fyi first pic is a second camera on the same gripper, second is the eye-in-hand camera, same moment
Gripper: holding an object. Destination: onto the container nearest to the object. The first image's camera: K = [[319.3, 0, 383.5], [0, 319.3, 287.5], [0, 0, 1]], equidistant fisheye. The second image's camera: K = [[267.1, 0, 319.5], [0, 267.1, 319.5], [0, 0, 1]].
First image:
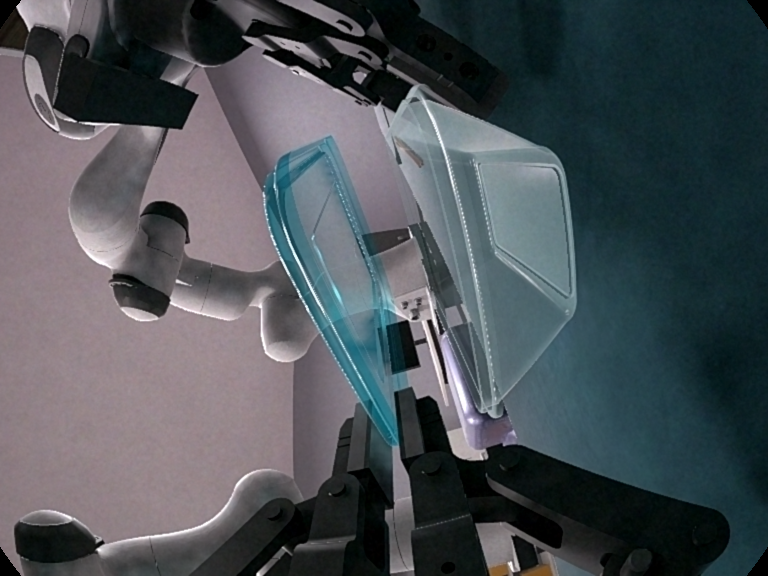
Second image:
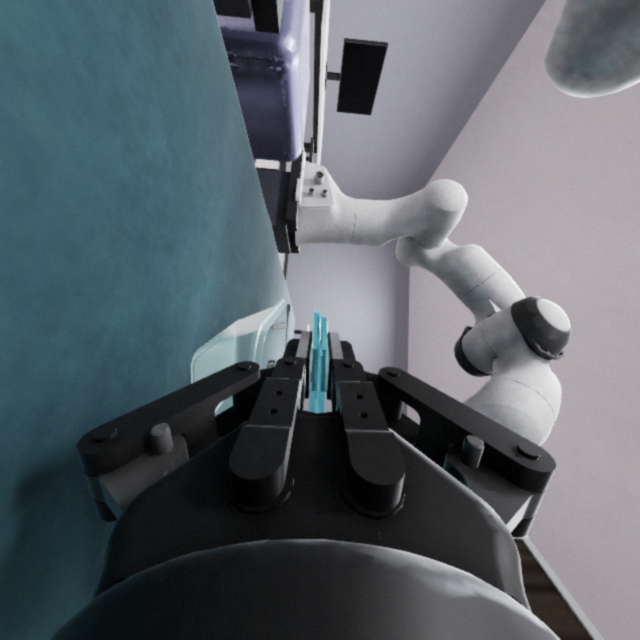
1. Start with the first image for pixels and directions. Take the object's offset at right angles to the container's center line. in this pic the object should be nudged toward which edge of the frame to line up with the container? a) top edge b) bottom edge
a
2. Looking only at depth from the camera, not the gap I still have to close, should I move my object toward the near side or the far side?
Toward the far side.
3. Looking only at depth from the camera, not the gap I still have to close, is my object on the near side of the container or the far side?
It's on the near side.
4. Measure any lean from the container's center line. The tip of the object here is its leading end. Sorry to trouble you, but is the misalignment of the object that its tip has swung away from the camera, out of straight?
No
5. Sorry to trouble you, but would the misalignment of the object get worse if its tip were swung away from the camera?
No
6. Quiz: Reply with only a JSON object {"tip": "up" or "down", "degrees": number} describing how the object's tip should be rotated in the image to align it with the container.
{"tip": "down", "degrees": 2}
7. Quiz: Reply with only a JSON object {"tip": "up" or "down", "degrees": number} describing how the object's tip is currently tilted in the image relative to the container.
{"tip": "up", "degrees": 2}
